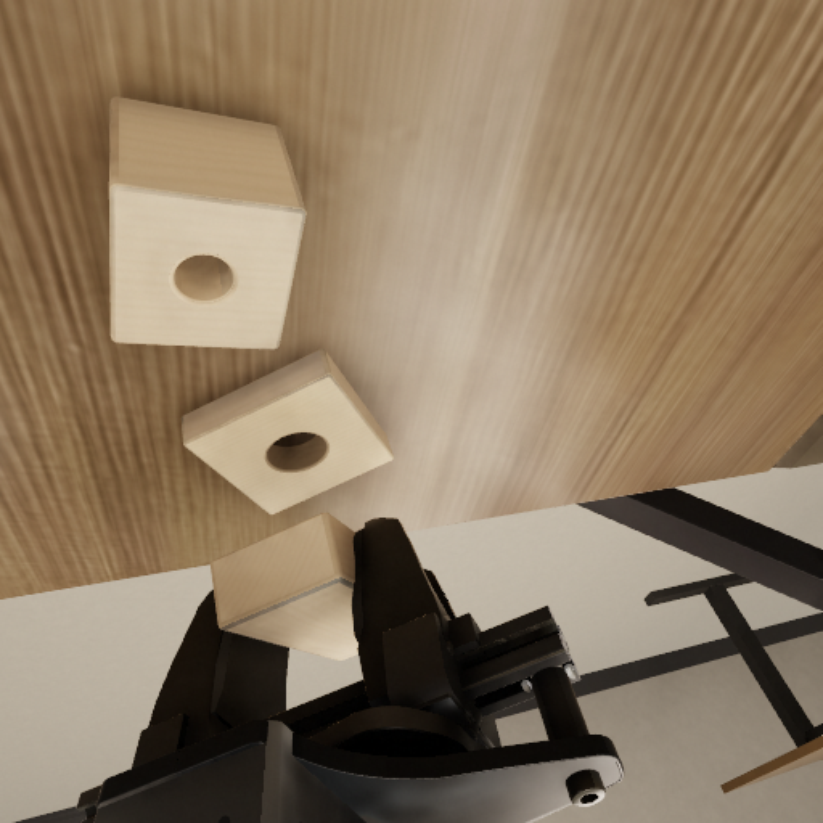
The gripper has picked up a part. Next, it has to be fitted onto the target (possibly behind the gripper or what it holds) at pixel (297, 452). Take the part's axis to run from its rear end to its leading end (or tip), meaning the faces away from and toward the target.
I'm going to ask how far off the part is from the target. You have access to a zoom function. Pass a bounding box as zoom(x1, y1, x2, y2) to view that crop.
zoom(140, 270, 500, 630)
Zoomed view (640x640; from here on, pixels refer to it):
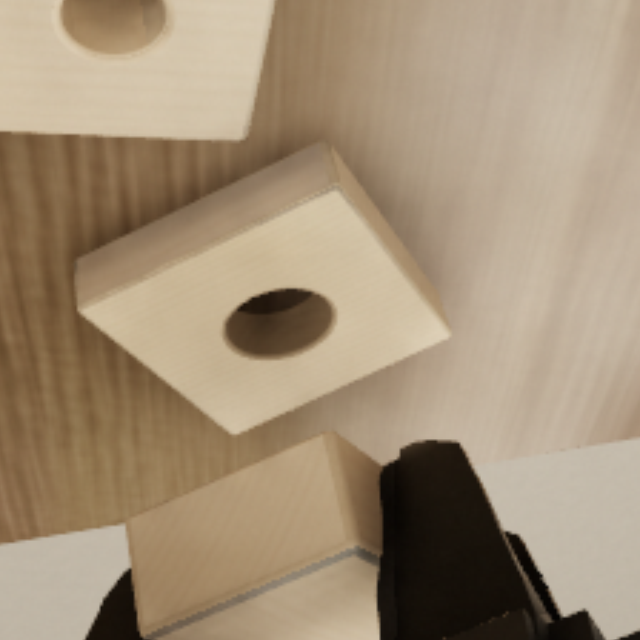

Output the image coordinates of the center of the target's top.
(280, 325)

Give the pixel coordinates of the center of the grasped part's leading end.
(330, 528)

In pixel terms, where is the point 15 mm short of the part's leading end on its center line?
(355, 628)

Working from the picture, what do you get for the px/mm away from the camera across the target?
3.8

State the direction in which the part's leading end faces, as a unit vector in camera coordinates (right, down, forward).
[-0.30, -0.79, 0.54]

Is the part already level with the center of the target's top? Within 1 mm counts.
no

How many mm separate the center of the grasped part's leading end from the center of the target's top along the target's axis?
34.0 mm

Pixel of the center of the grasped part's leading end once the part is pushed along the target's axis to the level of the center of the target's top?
(289, 342)

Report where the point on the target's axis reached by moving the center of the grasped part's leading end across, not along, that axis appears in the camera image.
(321, 513)

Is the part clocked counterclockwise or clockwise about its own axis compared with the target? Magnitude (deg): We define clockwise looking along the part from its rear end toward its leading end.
counterclockwise, 1°

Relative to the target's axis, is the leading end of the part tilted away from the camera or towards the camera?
towards

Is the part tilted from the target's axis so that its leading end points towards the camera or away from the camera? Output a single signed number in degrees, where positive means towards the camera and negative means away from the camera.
5

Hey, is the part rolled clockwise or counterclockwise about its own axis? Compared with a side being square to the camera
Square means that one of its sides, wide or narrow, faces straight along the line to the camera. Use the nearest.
counterclockwise

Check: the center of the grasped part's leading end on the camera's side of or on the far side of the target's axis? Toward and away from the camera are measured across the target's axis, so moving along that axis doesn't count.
far side

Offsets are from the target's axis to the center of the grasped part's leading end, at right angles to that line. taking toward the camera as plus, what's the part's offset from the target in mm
-5.1 mm

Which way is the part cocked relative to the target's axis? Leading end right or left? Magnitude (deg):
left, 1°
